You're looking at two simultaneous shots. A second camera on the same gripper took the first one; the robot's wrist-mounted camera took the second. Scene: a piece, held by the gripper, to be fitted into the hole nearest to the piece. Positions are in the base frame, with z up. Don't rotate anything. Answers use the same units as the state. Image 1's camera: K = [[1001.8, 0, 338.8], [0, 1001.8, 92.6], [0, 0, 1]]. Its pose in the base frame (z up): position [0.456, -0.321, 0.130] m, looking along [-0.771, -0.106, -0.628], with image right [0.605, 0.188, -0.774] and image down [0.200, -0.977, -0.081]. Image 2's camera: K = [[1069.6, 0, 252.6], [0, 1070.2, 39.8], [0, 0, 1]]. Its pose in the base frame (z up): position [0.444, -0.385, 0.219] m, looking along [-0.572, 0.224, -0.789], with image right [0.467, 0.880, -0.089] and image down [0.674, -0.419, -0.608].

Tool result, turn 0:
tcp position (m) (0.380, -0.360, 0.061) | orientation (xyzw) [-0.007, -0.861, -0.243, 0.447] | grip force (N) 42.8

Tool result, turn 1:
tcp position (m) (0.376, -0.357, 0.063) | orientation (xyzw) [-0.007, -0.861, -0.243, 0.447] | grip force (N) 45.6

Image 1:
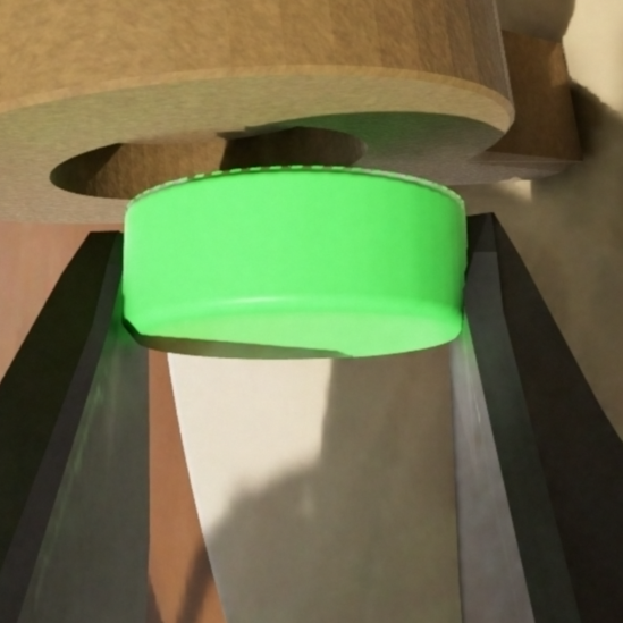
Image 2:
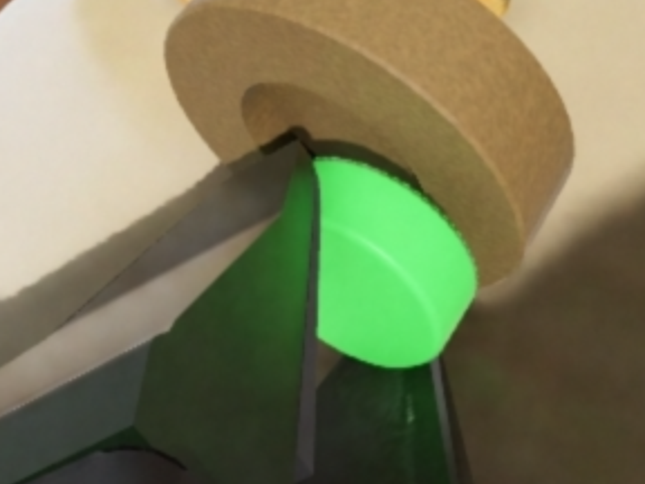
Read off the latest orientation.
[-0.007, -0.861, -0.243, 0.447]

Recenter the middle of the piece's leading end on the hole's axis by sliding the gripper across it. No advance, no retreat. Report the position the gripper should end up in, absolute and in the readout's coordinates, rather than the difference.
(0.364, -0.363, 0.064)
